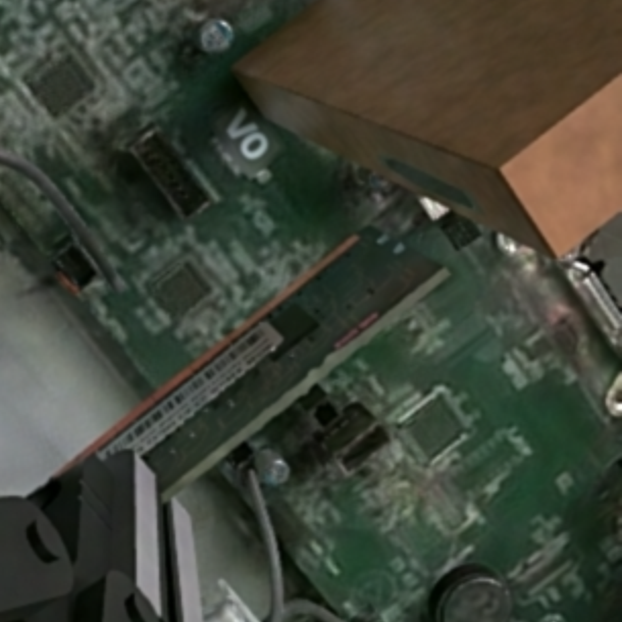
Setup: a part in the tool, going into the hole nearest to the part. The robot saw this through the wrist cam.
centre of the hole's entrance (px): (424, 180)
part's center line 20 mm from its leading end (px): (309, 324)
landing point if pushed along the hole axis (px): (449, 213)
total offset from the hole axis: 6.7 mm
